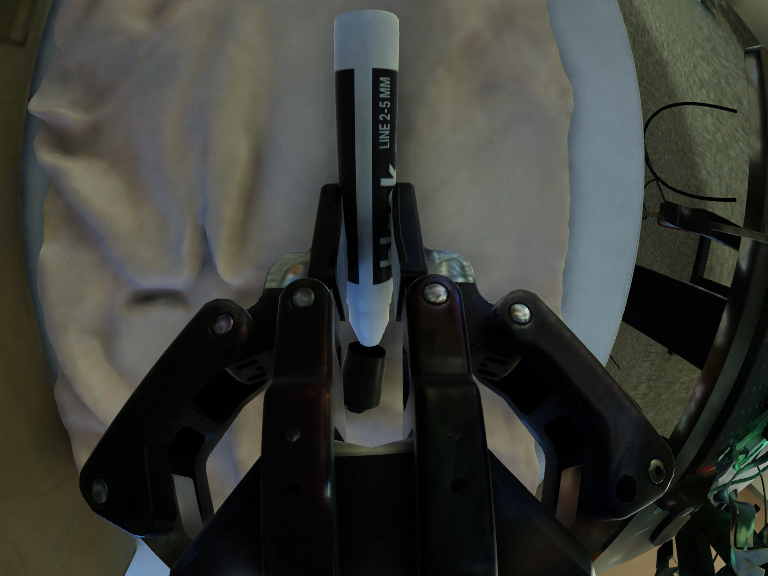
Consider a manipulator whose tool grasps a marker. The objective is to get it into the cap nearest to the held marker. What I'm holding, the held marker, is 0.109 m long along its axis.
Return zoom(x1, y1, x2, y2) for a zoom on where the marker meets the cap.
zoom(260, 230, 460, 430)
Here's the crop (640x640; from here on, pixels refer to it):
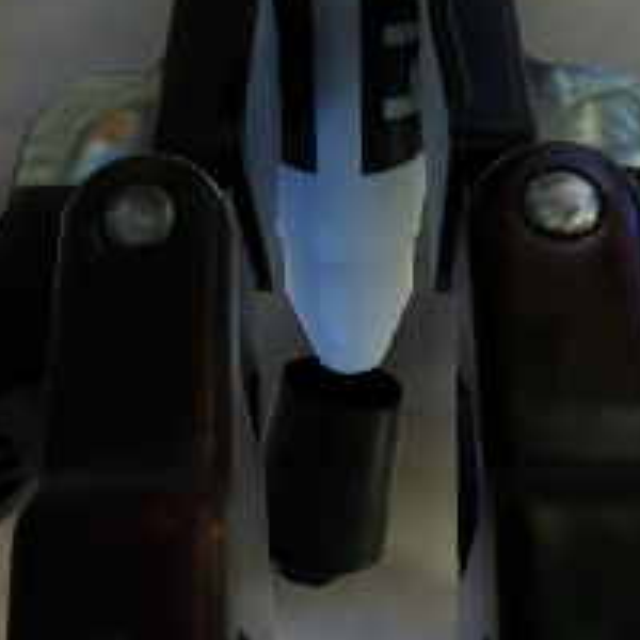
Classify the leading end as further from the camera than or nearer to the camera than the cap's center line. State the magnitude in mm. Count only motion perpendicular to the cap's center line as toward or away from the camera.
nearer, 2.7 mm
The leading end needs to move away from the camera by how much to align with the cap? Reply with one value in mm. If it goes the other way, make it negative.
+2.7
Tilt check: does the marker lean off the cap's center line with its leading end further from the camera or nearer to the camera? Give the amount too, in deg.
further, 15 deg
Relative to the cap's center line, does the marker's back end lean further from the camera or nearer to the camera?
nearer
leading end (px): (350, 351)
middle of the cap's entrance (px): (342, 382)
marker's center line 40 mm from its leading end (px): (344, 35)
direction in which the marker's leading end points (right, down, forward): [-0.01, 0.87, 0.50]
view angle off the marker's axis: 51 deg
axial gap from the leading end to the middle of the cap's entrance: 5.5 mm
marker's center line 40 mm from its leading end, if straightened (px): (415, 18)
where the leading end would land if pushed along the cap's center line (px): (343, 392)
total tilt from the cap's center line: 18 deg
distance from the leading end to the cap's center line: 2.7 mm
